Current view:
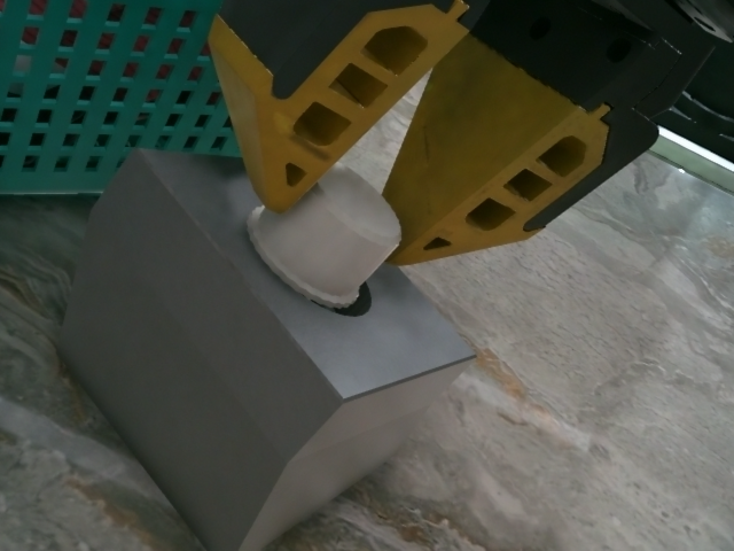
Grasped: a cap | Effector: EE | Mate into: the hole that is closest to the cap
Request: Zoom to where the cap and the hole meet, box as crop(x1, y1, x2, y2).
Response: crop(150, 100, 460, 410)
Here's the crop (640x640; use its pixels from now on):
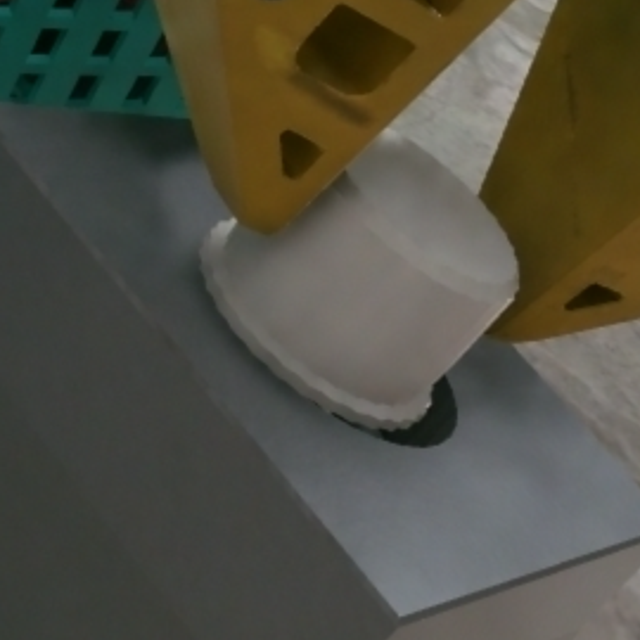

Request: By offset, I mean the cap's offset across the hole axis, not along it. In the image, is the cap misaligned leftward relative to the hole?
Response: Yes

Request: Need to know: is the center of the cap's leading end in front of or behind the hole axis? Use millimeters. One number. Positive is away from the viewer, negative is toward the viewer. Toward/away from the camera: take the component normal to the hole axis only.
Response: -4
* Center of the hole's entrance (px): (336, 335)
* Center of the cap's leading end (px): (314, 326)
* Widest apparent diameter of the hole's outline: 307 px
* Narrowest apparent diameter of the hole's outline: 124 px
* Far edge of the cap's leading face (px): (350, 284)
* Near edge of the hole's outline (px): (293, 387)
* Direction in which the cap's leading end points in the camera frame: [-0.63, 0.68, 0.39]

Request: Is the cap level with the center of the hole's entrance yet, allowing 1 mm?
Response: Yes
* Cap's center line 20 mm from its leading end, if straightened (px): (417, 202)
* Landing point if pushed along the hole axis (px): (310, 331)
